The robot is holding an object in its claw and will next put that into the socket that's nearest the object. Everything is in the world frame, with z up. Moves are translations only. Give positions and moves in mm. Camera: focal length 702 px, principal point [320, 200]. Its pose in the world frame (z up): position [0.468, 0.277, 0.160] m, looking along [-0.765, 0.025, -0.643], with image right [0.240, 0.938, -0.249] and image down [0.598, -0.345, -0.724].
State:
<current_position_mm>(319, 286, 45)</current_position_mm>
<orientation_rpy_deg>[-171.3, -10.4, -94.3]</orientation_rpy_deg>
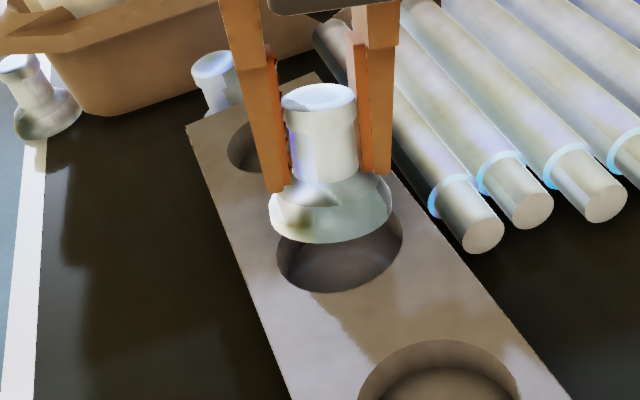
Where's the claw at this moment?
(319, 286, 45)
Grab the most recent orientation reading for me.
[-171.3, -10.4, -94.3]
